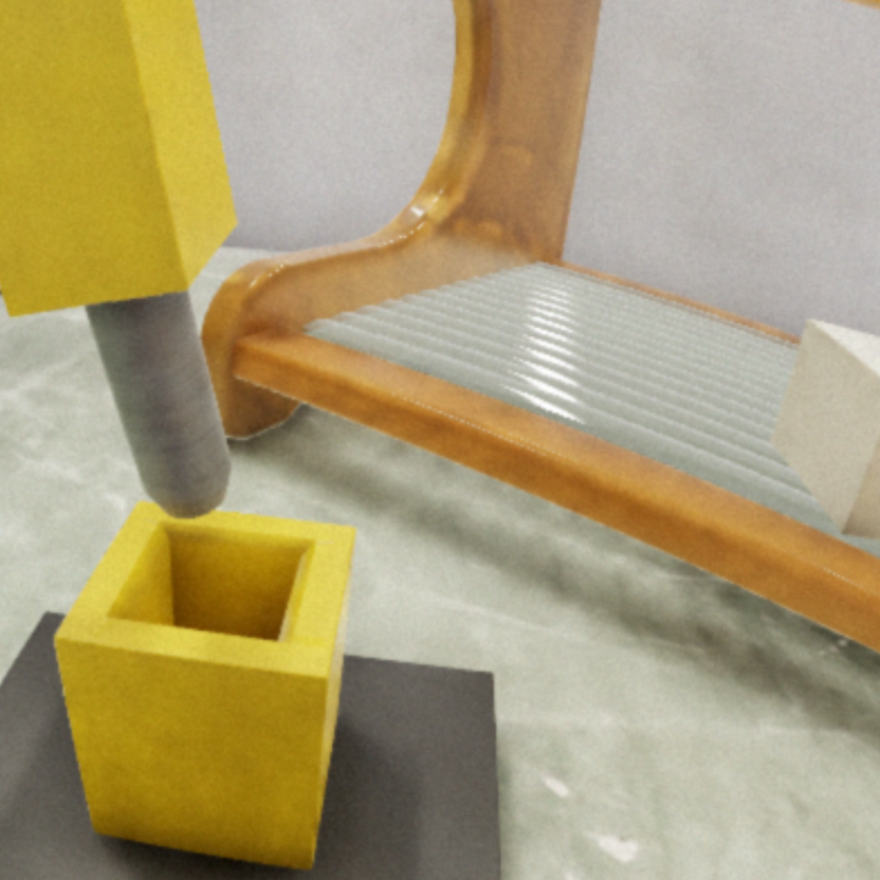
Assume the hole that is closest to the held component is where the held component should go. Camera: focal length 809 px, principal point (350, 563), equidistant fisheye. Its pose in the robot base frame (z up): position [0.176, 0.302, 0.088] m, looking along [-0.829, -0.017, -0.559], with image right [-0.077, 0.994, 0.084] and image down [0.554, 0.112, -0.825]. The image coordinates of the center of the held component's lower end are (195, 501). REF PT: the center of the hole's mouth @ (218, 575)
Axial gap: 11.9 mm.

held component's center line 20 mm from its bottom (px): (134, 292)
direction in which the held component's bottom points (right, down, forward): [0.13, 0.75, 0.65]
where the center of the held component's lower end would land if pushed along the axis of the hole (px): (198, 608)
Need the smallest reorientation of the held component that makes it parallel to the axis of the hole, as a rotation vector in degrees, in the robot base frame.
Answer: [-12, -8, 0]
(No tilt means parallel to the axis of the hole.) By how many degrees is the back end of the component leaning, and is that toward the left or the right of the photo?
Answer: 13°, toward the left.
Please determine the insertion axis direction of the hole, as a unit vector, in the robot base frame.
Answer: [0.00, 0.00, -1.00]
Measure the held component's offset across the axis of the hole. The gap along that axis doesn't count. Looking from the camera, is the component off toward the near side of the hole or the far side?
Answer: Near side
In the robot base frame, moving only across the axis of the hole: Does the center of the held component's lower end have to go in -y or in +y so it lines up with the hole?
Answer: +y
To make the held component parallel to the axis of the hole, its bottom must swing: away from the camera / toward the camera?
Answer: toward
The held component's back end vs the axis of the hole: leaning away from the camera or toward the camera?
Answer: toward
